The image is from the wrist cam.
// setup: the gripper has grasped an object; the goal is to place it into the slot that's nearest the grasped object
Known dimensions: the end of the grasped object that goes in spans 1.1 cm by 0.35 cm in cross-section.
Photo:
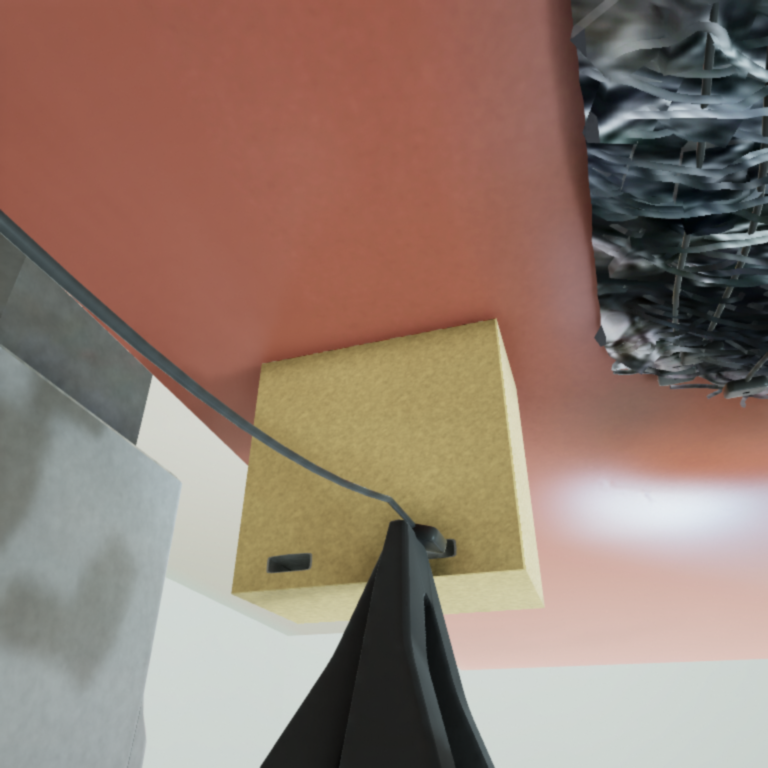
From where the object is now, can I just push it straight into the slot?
Not yet. Turn the object 15 degrees counterclockwise, as seen from its back end. Then slide it straight in.
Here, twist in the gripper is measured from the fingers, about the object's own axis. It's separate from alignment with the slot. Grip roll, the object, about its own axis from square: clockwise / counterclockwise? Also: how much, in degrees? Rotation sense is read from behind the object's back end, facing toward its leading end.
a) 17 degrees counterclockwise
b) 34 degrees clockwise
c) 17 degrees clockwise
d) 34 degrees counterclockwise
c
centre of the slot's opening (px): [430, 549]
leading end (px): [425, 544]
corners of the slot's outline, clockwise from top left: [406, 543], [453, 538], [454, 556], [406, 560]
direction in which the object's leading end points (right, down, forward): [0.33, 0.50, 0.80]
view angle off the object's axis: 23 degrees
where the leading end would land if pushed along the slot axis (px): [429, 549]
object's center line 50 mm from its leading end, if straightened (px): [346, 455]
